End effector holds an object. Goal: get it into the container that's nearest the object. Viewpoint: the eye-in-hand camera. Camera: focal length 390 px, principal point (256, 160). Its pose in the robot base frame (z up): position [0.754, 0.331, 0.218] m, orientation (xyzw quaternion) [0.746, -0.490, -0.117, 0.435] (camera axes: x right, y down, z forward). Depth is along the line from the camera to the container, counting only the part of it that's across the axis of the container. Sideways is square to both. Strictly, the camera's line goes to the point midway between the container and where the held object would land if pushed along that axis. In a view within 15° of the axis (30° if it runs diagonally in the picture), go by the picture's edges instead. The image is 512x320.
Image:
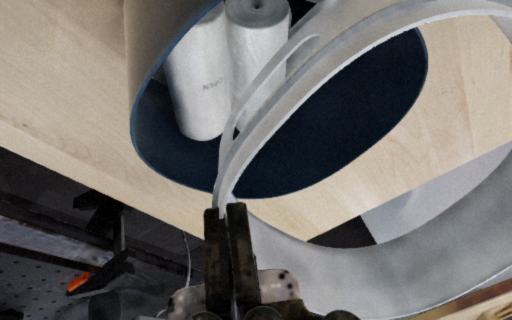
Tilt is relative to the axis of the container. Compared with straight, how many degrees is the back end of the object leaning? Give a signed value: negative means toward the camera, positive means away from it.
-17°

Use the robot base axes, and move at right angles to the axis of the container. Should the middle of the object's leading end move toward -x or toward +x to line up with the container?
-x

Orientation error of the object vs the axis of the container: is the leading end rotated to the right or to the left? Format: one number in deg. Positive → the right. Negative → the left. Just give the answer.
1

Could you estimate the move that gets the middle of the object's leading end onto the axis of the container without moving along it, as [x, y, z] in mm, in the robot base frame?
[-18.5, 25.6, 0.0]

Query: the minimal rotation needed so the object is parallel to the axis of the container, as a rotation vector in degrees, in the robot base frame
[14, -9, 0]

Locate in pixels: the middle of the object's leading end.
(375, 146)

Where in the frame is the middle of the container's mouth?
(284, 114)

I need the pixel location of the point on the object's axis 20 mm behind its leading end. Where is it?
(392, 174)

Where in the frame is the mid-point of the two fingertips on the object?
(226, 220)

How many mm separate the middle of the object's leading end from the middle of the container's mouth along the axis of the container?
30.6 mm

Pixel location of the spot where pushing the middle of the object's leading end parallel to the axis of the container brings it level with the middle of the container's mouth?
(347, 98)

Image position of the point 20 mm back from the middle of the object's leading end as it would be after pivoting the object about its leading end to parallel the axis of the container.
(396, 182)

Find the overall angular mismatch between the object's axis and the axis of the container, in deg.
17

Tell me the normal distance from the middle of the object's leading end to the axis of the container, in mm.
31.6
